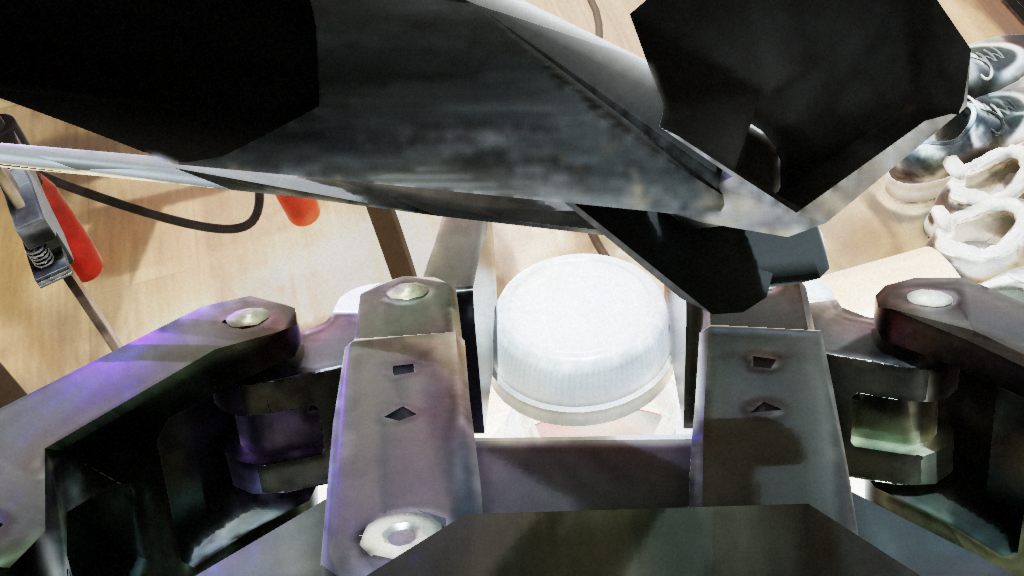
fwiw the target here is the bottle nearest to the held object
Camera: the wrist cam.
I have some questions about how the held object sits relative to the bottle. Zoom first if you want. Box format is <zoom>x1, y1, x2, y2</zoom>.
<zoom>370, 130, 730, 490</zoom>
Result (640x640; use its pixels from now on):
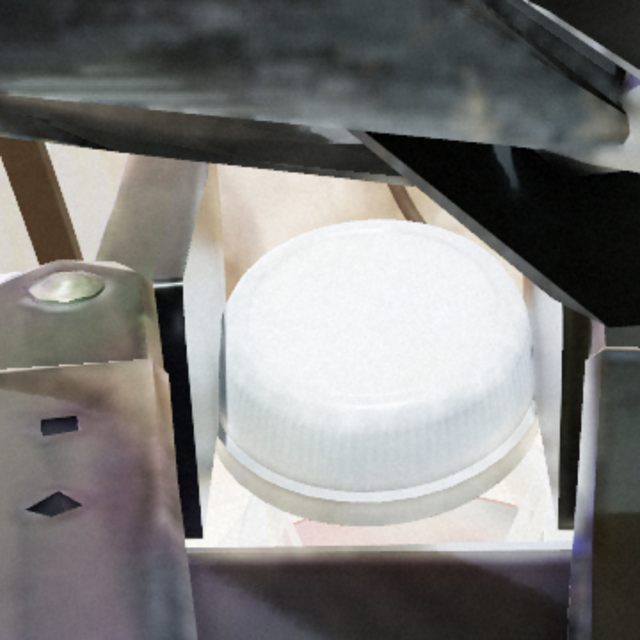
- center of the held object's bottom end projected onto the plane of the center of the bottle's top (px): x=377, y=433
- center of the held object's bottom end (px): x=374, y=403
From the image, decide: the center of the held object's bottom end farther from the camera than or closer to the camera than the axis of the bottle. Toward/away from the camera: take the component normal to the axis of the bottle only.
farther
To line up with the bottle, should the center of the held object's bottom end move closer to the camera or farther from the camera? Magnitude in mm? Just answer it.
closer, 6 mm
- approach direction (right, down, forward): [0.11, 0.61, 0.79]
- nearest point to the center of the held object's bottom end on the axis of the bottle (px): x=399, y=459
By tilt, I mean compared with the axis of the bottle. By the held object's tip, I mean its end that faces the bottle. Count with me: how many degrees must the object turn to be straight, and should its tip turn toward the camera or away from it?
11 degrees, away from the camera.
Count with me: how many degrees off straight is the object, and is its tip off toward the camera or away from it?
11 degrees, toward the camera.
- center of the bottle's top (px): x=402, y=488
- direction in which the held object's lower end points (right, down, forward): [0.07, 0.75, 0.66]
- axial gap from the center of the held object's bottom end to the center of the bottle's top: 5 mm
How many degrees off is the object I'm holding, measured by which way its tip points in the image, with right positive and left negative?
-2°
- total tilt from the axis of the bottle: 11°
